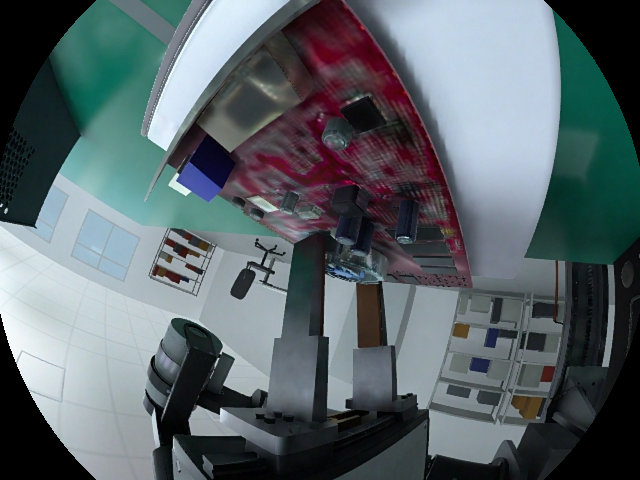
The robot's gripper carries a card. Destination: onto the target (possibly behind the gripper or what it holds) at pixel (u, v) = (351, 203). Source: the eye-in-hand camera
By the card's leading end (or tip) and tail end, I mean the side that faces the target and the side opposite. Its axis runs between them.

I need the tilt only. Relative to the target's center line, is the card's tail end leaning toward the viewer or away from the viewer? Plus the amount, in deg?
toward, 1°
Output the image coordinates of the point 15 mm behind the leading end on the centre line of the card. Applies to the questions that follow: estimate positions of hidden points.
(340, 262)
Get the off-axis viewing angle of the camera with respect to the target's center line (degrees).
61°
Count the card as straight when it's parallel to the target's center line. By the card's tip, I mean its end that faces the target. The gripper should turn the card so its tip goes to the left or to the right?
So the tip goes to the right.
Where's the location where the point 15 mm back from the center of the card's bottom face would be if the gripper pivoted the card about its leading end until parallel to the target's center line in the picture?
(338, 262)
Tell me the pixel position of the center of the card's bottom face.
(347, 232)
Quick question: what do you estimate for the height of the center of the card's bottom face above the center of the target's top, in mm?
6.0 mm
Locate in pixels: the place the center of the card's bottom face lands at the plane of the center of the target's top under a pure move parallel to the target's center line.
(351, 220)
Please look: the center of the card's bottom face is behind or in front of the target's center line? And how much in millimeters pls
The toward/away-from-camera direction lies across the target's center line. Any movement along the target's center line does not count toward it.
behind, 16.8 mm
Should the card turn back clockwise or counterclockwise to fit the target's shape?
clockwise
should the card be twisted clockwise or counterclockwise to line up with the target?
clockwise
